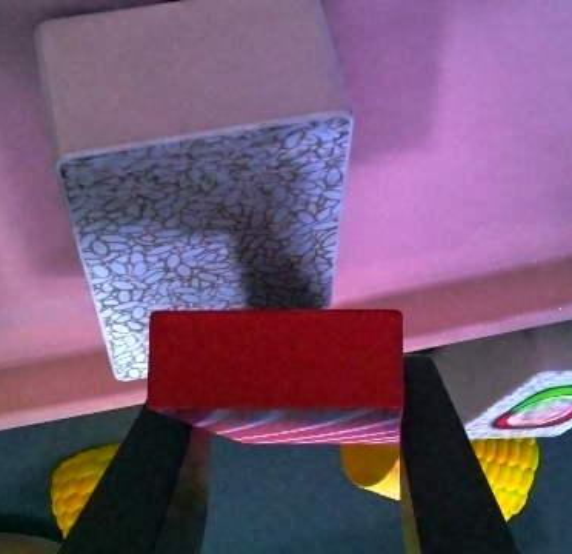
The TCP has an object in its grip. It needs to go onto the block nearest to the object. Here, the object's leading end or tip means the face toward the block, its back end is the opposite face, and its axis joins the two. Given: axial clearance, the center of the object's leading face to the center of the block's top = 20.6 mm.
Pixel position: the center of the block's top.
(216, 270)

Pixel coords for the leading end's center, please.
(302, 354)

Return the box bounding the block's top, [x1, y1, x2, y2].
[47, 107, 360, 385]

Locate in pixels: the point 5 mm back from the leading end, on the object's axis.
(301, 393)

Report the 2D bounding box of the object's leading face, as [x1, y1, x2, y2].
[143, 307, 402, 382]

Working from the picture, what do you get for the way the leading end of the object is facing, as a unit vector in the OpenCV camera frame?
[0.01, -0.98, 0.18]

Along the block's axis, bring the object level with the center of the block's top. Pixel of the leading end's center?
(268, 218)

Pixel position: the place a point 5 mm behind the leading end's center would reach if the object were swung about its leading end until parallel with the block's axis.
(310, 390)

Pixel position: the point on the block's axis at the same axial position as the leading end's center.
(244, 400)

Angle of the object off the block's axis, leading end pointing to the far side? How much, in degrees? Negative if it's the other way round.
-16

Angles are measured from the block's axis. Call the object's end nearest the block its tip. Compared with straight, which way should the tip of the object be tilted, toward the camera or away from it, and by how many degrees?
Away from the camera, 16°

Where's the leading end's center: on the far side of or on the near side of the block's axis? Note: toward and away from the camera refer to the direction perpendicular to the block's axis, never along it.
near side

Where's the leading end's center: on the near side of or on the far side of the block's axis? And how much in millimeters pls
near side, 11.3 mm

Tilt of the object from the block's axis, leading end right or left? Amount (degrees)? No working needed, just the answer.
right, 14 deg

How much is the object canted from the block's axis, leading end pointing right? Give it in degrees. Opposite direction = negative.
14

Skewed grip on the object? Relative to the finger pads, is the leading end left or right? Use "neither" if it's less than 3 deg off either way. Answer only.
neither

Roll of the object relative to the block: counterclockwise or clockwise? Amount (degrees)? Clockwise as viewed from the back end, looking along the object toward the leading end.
counterclockwise, 8 deg
